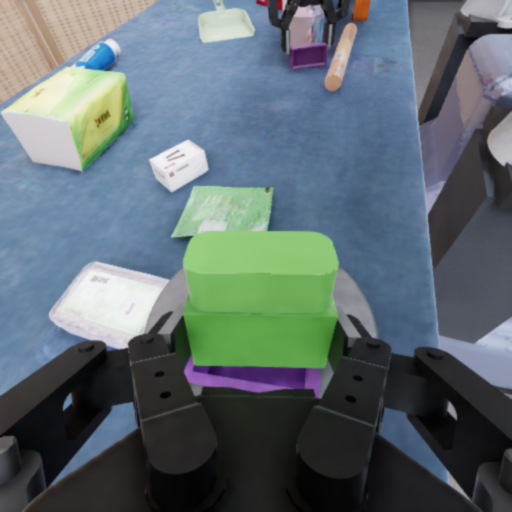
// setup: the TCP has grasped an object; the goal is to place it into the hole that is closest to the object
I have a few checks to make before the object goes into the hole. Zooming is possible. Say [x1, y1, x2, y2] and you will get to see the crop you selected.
[150, 200, 410, 460]
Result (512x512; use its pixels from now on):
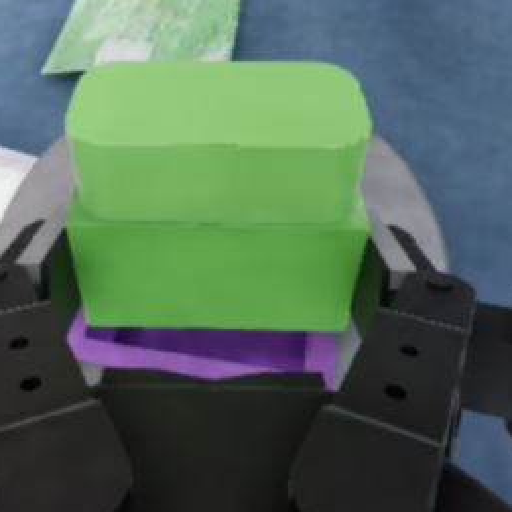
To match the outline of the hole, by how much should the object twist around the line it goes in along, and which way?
Clockwise, 9°.
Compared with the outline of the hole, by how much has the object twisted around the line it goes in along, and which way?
Anticlockwise, 9°.
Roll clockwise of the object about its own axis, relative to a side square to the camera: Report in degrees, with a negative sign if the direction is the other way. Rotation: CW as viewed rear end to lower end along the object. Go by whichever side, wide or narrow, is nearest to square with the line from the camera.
1
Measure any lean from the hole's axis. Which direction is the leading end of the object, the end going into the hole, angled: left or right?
left
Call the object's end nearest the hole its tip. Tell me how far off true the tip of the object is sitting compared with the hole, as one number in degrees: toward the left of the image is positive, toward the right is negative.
5°
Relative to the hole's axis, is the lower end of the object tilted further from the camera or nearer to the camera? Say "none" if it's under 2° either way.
Nearer
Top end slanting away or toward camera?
away
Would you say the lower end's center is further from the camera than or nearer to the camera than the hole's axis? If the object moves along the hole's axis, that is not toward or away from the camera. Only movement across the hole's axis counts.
Nearer
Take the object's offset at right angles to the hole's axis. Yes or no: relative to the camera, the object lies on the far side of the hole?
No
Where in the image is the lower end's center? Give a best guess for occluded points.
x=217, y=229
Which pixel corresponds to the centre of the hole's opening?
x=212, y=248
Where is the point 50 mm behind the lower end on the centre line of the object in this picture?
x=218, y=88
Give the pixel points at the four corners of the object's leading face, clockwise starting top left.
x=123, y=153, x=314, y=156, x=345, y=332, x=86, y=326
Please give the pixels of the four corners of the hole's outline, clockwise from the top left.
x=137, y=150, x=323, y=171, x=310, y=375, x=82, y=337
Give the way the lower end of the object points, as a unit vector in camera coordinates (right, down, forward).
[0.00, 0.79, 0.61]
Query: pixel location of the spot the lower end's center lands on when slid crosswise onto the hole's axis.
x=208, y=217
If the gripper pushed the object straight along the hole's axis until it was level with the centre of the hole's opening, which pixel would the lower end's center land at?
x=220, y=259
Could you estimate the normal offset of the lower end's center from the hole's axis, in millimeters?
4.6 mm
